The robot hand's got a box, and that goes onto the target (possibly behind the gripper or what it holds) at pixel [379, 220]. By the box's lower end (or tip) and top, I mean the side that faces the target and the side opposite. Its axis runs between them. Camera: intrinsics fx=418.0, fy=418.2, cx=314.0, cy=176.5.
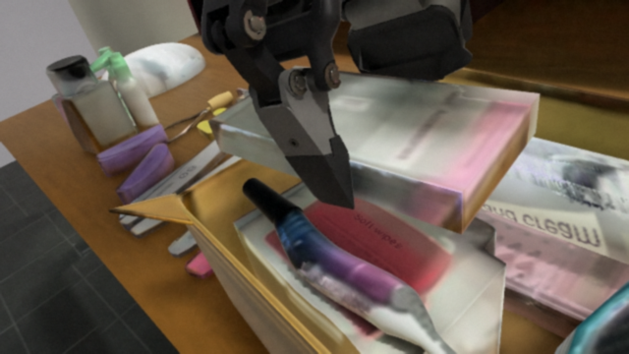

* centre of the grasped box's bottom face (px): [359, 142]
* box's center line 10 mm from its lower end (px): [356, 125]
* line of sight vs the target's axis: 47.3°
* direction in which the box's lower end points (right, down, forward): [0.21, 0.79, 0.58]
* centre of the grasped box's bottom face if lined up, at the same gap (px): [366, 143]
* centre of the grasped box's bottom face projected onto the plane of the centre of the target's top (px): [372, 219]
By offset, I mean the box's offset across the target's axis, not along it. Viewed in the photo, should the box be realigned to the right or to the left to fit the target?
Right
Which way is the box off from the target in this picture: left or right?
left
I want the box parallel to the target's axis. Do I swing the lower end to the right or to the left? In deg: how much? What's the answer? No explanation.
0.3° left
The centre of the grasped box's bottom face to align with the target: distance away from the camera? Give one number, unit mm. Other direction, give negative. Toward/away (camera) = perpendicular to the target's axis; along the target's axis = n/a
-1.8
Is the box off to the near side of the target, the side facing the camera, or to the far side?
far
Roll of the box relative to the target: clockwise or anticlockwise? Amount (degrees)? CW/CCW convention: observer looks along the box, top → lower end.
13.0° anticlockwise
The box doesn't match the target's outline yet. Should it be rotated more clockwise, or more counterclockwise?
It should be rotated more clockwise.
